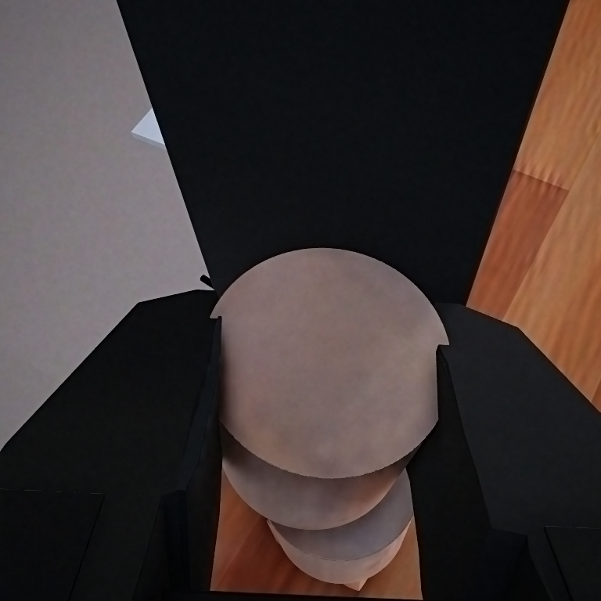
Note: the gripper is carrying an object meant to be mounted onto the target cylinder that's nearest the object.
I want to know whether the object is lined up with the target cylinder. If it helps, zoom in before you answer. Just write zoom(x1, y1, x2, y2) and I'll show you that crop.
zoom(140, 251, 490, 601)
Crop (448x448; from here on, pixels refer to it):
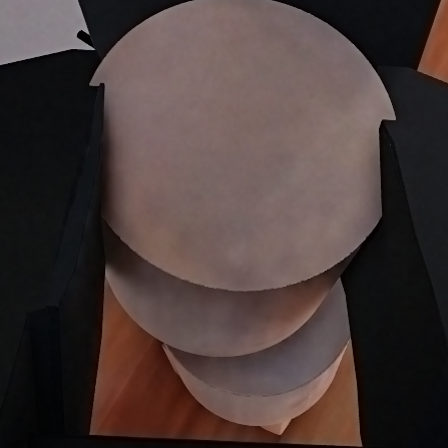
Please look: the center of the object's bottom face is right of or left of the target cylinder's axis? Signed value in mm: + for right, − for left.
-4.0
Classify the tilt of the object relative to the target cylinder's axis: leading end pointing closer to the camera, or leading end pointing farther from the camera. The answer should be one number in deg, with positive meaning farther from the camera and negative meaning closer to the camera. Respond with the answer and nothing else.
2
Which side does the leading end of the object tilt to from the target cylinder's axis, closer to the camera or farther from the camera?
farther
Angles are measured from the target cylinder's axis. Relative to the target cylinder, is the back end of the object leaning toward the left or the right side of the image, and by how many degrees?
Toward the right side, 6 degrees
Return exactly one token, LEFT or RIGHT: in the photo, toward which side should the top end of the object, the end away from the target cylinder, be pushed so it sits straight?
LEFT
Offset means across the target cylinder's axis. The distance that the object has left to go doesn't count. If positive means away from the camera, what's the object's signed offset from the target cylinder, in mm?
+1.2 mm
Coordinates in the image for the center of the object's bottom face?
[219, 232]
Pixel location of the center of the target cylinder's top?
[254, 286]
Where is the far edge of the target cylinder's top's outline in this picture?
[245, 188]
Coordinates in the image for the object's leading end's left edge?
[99, 238]
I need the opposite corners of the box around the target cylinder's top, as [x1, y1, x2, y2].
[151, 189, 359, 397]
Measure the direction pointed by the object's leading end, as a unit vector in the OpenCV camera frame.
[-0.05, 0.48, 0.87]
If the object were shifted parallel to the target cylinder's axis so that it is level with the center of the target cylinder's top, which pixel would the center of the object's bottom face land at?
[225, 280]
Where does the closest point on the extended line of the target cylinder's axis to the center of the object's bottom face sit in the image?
[253, 239]
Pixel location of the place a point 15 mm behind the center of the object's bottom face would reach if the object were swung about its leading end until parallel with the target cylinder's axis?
[212, 186]
